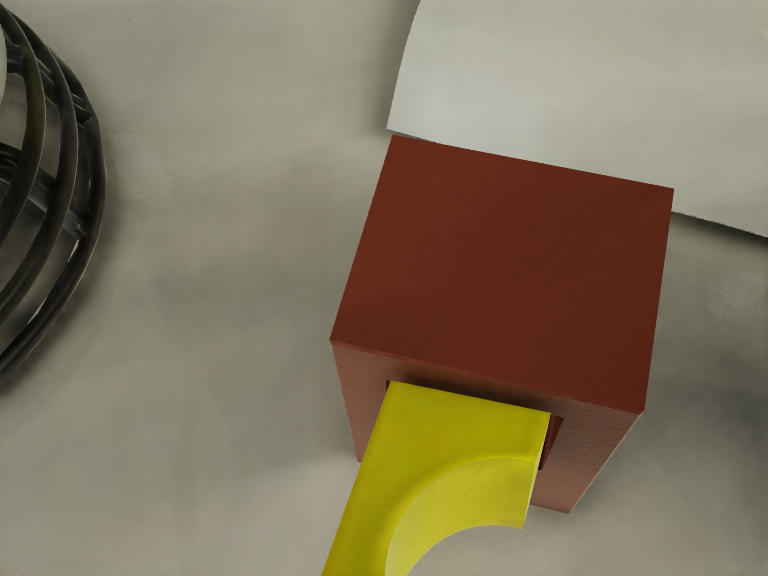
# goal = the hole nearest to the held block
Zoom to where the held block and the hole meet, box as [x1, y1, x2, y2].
[290, 146, 720, 576]
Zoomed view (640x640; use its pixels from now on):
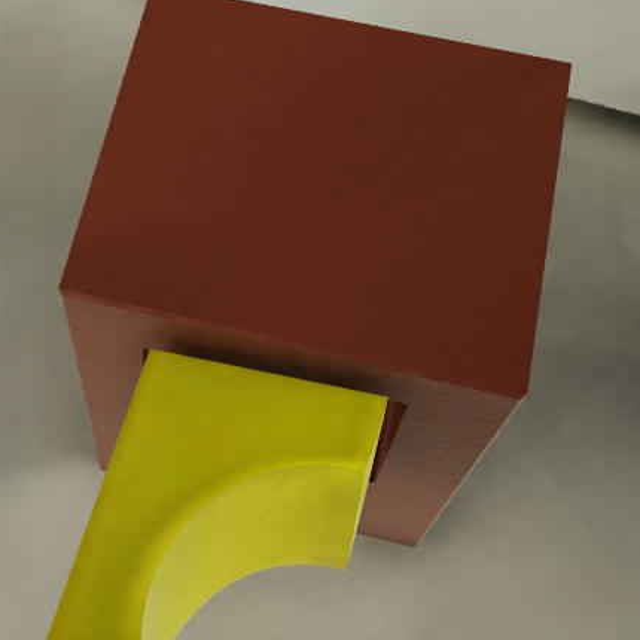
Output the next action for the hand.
Swing the held block's tail end 3° right and 9° farther from the camera, pivoting on its leading end. Turn it 2° clockwise, as seen from its tail end. Shift the held block 9.8 mm farther from the camera. Then push it straight in.
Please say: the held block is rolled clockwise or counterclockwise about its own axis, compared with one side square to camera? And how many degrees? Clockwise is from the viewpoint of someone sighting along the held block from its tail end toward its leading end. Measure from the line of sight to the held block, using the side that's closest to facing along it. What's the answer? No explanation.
4° counterclockwise
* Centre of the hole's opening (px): (264, 417)
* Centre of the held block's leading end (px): (260, 423)
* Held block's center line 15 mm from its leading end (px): (230, 527)
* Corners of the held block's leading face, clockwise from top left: (146, 329), (393, 394), (362, 505), (151, 446)
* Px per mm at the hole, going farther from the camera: 2.2
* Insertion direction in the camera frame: [0.25, -0.87, 0.42]
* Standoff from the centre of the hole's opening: 3.9 mm
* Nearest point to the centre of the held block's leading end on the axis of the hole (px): (258, 444)
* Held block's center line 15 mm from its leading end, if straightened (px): (235, 535)
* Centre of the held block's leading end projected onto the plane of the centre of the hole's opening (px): (267, 395)
